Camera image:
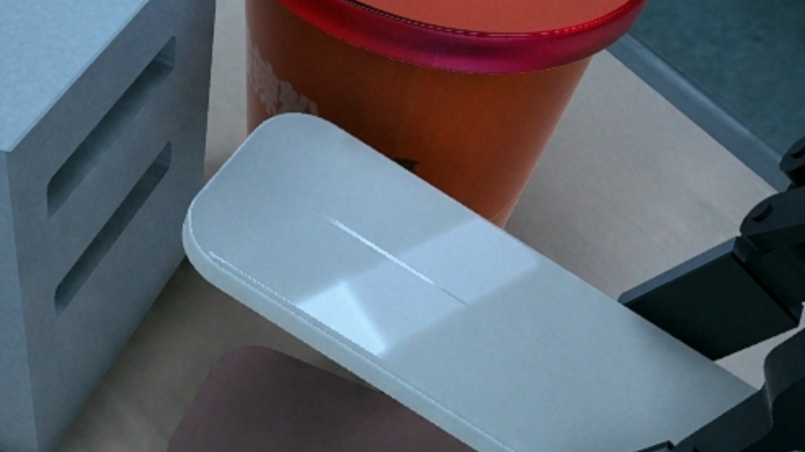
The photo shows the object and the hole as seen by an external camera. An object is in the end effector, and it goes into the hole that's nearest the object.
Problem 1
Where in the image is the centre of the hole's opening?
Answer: [116, 120]
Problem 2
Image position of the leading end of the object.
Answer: [225, 166]
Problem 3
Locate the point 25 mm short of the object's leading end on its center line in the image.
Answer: [325, 229]
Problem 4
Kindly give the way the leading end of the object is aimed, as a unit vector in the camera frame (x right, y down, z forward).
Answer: [-0.85, -0.53, 0.01]
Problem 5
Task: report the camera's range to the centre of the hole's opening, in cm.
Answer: 25.0 cm
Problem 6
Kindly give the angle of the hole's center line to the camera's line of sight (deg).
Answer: 69
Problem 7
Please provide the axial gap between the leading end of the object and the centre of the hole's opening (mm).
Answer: 25.6
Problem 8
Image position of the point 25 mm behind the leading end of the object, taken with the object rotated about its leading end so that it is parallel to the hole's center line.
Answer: [334, 209]
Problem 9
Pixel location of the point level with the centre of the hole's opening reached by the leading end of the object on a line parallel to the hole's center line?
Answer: [114, 123]
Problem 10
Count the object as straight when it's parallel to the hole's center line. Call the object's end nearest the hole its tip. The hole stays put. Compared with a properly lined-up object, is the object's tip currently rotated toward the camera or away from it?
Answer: The tip is rotated 4° toward the camera.
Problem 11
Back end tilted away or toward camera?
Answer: away
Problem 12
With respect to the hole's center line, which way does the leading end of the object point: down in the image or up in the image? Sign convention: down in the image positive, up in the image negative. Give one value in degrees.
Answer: -11
